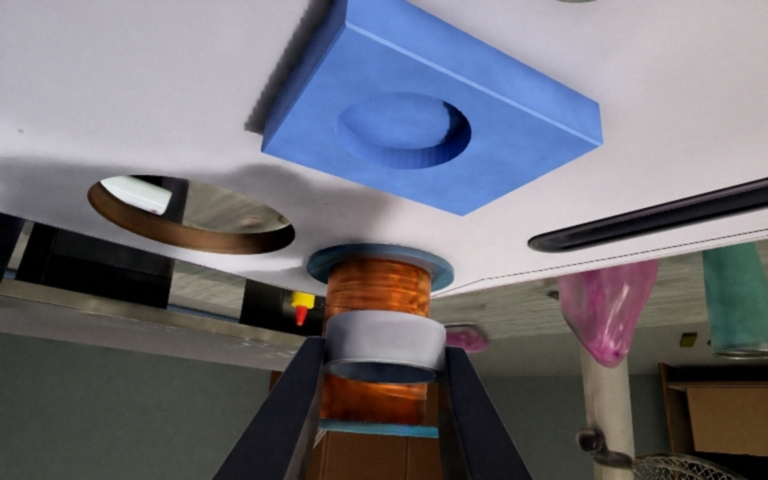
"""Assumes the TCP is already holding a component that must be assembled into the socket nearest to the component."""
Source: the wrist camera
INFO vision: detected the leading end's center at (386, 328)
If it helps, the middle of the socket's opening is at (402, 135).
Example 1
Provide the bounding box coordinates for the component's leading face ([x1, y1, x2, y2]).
[326, 309, 445, 343]

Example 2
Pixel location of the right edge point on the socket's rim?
(470, 139)

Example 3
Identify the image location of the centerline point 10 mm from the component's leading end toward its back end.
(382, 372)

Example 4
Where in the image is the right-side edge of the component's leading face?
(445, 332)

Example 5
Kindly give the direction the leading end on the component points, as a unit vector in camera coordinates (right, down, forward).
[0.07, -0.90, 0.44]

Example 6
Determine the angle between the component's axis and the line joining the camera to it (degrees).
74

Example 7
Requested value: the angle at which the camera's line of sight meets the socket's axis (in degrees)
57

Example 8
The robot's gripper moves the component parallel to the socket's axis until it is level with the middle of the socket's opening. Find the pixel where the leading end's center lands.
(396, 168)

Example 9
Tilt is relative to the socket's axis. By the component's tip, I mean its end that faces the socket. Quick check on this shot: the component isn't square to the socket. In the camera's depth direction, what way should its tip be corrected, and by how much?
Toward the camera, 5°

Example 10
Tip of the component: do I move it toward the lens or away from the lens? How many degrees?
Toward the lens, 5°

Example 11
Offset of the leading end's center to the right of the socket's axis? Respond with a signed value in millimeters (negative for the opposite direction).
-1

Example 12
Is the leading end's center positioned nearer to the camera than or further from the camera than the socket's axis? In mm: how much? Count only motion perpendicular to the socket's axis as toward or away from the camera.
15 mm further

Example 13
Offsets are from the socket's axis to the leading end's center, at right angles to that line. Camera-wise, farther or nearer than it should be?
Farther
